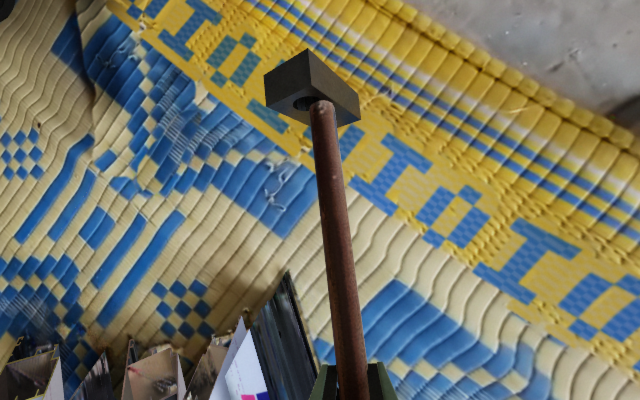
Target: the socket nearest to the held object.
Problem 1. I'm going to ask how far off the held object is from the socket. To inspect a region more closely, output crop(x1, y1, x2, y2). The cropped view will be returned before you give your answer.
crop(250, 60, 380, 190)
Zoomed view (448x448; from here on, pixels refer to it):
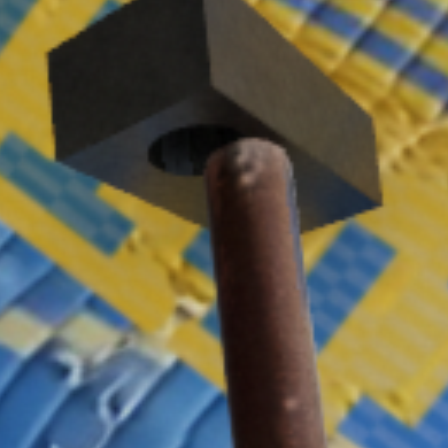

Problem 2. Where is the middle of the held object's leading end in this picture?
(246, 163)

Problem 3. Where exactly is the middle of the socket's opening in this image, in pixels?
(199, 152)

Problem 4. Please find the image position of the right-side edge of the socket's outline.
(251, 146)

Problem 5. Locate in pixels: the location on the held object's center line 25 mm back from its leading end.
(257, 257)

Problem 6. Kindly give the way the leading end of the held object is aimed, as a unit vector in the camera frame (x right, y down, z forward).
[-0.11, -0.98, 0.18]

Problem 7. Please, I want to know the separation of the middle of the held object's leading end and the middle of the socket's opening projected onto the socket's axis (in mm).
3.5

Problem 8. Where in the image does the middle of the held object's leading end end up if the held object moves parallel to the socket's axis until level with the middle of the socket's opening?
(244, 149)

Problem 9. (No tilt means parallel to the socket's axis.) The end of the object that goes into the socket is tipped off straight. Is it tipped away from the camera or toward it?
away

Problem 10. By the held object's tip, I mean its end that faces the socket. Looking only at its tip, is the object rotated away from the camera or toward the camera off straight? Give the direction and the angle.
Away from the camera, 6°

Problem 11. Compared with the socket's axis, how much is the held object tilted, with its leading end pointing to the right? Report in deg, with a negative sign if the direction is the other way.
-1

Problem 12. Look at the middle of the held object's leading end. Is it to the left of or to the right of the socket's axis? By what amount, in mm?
11.2 mm right

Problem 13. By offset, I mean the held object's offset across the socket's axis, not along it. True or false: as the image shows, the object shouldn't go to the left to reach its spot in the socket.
False
